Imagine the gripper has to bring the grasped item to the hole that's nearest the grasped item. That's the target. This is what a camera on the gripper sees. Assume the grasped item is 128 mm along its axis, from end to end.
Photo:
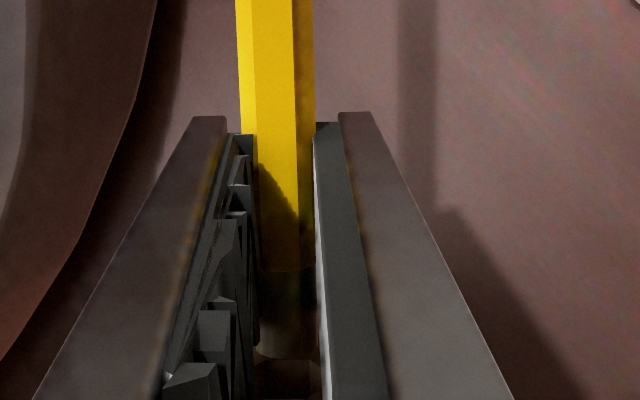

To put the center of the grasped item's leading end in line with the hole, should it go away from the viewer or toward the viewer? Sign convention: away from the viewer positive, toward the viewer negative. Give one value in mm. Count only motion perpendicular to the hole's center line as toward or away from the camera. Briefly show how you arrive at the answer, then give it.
Leading end at [286, 345], hole at [284, 378]
Gap along the axis ≈ 2.0 mm
Pushed straight in, it lands at [287, 361]
Its miss has a component of 16.7 px away from the viewer
Scale that way ≈ 3.98 px/mm
Offset = 16.7 / 3.98 = 4.2 mm
Final answer: -4.2

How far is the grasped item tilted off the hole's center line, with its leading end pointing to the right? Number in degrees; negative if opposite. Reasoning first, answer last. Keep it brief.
Leading end at [286, 345]
30 mm back along its center line: [276, 81]
If it were straight, that would be at [278, 81]
The difference has a component of 1.9 px to the left
At about 9.46 px/mm, that's 1.9 / 9.46 = 0.2 mm
Its rear end leans asin(0.2 / 30) = 0° that way
Final answer: 0

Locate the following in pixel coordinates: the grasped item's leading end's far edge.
[286, 333]

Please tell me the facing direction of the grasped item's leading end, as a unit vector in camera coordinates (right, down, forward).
[0.03, 0.98, 0.21]

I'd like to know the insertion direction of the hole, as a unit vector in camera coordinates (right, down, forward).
[0.02, 0.97, 0.22]

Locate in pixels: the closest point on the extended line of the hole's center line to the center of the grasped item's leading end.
[283, 361]
